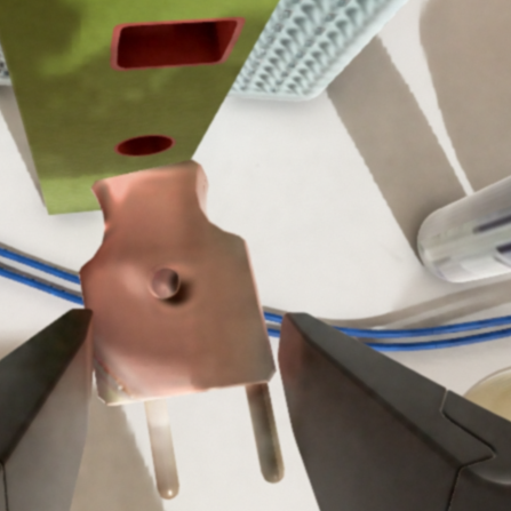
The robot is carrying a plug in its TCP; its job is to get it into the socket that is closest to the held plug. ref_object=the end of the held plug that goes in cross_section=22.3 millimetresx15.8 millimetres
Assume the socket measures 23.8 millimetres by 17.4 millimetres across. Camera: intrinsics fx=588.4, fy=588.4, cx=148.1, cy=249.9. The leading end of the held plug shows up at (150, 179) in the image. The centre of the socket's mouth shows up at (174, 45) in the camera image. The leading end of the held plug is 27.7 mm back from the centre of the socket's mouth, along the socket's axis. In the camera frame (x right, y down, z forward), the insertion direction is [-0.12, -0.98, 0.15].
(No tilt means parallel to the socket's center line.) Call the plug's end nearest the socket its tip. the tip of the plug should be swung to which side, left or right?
right
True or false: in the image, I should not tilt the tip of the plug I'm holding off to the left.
True
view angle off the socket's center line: 63 degrees
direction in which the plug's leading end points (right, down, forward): [-0.14, -0.95, 0.27]
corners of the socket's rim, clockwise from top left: (119, 26), (240, 19), (220, 62), (115, 68)
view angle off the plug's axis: 67 degrees
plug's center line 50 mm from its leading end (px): (189, 437)
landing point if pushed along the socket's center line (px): (134, 51)
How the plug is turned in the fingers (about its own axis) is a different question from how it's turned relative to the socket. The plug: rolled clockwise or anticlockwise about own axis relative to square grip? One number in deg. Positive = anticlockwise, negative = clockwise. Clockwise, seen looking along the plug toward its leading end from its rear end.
14
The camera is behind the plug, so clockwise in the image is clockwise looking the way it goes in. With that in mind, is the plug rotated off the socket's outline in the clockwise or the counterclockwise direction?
It's rotated off in the counterclockwise direction.
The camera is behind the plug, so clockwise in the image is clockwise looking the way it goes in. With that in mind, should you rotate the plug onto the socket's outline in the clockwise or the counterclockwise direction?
Rotate it in the clockwise direction.
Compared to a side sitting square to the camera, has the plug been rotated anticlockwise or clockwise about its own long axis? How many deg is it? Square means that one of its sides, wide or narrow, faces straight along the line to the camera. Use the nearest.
anticlockwise, 9 degrees
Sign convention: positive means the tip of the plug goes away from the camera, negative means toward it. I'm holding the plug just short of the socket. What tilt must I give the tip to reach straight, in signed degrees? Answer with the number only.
-7
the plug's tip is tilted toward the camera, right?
no
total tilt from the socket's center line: 7 degrees
